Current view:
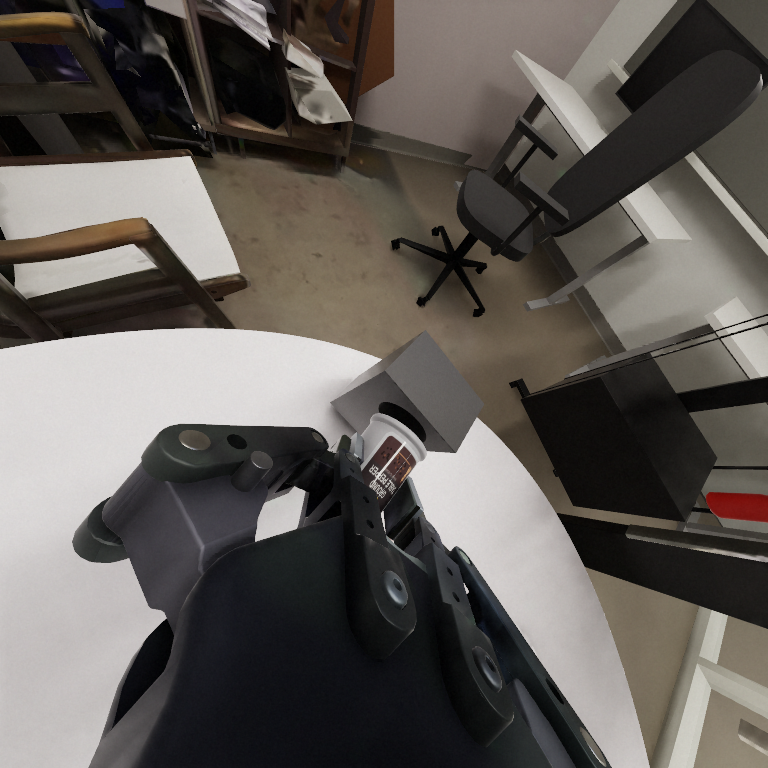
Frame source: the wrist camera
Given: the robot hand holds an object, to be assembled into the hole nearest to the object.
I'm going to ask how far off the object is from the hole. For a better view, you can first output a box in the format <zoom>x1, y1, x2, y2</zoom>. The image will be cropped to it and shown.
<zoom>330, 340, 500, 510</zoom>
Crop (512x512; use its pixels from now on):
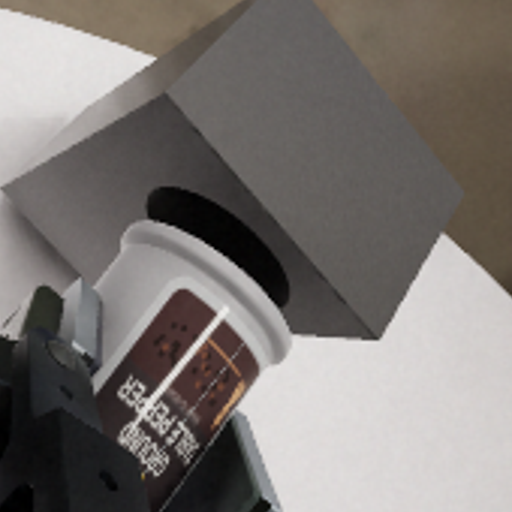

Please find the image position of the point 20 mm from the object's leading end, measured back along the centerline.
x=153, y=358

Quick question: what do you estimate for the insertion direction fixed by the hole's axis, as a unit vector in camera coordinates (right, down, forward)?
[0.60, -0.63, 0.48]

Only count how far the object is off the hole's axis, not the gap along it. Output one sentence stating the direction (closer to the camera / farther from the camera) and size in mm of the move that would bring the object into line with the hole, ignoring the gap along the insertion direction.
Move it 18.4 mm farther from the camera.

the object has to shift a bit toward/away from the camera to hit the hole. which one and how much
away, 18.4 mm

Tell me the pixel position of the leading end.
x=208, y=287

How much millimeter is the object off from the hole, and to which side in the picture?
4.2 mm to the right

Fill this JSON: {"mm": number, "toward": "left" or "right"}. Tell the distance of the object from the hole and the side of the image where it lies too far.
{"mm": 4.2, "toward": "right"}

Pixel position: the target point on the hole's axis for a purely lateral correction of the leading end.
x=177, y=297

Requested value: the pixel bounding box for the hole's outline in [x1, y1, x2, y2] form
[146, 186, 290, 311]

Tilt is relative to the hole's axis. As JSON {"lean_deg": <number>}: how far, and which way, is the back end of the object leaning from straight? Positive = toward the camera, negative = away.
{"lean_deg": -3}

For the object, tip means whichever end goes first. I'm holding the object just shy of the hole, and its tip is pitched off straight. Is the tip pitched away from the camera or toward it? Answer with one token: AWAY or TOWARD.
TOWARD

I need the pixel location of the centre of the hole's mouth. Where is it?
x=214, y=250

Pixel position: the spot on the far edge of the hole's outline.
x=194, y=276

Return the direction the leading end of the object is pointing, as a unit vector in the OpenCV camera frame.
[0.61, -0.66, 0.44]

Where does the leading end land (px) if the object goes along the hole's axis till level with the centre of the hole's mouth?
x=247, y=236

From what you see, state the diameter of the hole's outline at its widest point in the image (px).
176

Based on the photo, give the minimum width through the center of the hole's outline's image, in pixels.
72

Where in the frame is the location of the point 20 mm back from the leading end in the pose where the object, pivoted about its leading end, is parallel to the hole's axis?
x=154, y=357
